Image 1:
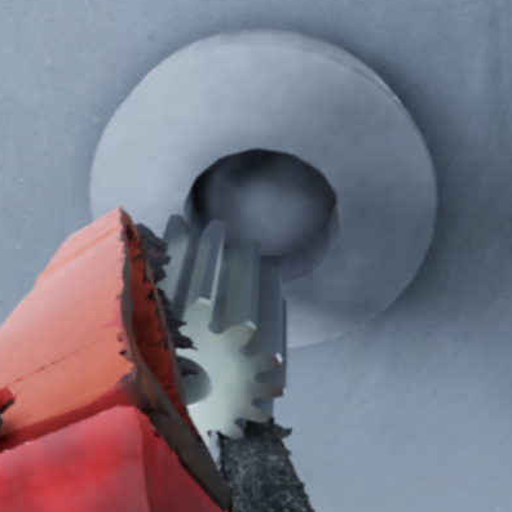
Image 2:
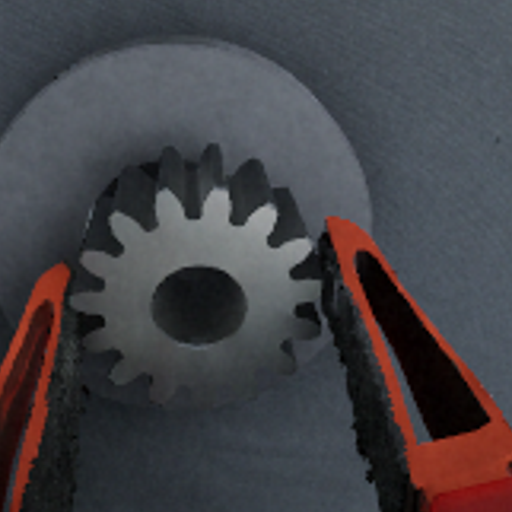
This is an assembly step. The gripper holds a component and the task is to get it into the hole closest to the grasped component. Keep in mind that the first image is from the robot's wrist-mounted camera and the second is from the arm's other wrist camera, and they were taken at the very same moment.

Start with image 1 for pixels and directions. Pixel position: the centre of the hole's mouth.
[262, 222]
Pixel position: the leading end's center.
[189, 297]
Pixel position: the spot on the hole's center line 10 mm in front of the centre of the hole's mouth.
[260, 243]
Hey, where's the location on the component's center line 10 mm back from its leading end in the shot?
[182, 327]
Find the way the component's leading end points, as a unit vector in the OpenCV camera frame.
[0.23, -0.58, 0.78]
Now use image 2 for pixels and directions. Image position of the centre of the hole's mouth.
[173, 245]
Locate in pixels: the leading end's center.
[196, 246]
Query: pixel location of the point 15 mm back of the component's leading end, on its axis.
[197, 280]
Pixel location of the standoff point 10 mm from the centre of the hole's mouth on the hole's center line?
[172, 261]
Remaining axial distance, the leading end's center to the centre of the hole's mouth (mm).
33.7 mm
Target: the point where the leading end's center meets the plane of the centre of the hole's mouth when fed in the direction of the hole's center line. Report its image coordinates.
[196, 192]
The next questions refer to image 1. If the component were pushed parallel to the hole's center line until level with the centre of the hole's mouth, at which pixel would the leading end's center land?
[208, 218]
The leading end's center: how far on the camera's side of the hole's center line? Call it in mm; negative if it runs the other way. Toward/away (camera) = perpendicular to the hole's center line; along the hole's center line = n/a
-1.2
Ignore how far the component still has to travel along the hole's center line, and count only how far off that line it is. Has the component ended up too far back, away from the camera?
Yes
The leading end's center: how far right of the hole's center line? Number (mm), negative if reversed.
-14.7
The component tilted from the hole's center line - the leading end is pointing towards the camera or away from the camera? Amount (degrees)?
2° away
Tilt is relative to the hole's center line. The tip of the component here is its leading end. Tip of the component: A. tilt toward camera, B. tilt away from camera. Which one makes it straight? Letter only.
A
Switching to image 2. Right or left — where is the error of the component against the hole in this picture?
Right
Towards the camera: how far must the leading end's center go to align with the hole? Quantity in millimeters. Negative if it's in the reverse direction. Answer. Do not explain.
-13.9
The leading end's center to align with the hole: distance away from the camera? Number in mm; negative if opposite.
13.9
